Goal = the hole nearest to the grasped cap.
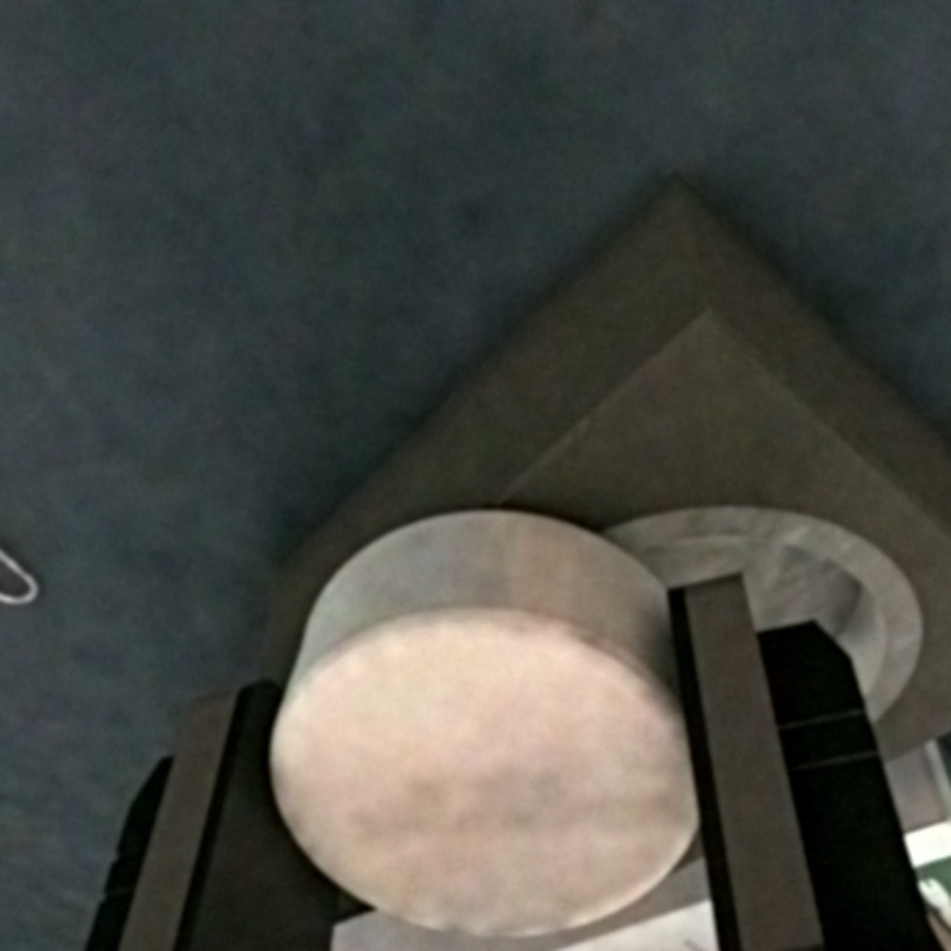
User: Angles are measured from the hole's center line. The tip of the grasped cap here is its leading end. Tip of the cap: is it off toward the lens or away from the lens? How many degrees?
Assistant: Away from the lens, 14°
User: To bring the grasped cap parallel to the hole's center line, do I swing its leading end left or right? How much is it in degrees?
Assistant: left, 3°
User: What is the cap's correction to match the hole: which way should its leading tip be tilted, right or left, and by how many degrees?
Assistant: Left, 3 degrees
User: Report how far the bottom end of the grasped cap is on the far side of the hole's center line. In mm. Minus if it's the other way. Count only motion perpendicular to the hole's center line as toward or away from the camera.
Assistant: -8
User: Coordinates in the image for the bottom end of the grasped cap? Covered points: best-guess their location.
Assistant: (499, 684)
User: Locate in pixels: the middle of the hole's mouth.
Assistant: (693, 674)
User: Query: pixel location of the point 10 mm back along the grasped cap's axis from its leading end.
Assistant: (491, 747)
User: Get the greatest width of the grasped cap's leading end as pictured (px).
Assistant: 394 px
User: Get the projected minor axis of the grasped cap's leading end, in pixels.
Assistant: 313 px
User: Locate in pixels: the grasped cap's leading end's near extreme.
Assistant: (473, 509)
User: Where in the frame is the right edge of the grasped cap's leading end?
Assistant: (697, 672)
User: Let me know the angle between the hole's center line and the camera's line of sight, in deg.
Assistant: 51°
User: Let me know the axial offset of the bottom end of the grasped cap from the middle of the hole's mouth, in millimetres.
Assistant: 6 mm
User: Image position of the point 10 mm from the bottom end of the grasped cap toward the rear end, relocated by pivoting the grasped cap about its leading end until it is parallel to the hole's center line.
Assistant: (500, 763)
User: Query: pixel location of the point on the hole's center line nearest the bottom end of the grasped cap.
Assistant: (700, 715)
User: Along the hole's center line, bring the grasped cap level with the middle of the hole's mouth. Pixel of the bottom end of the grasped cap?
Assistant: (498, 642)
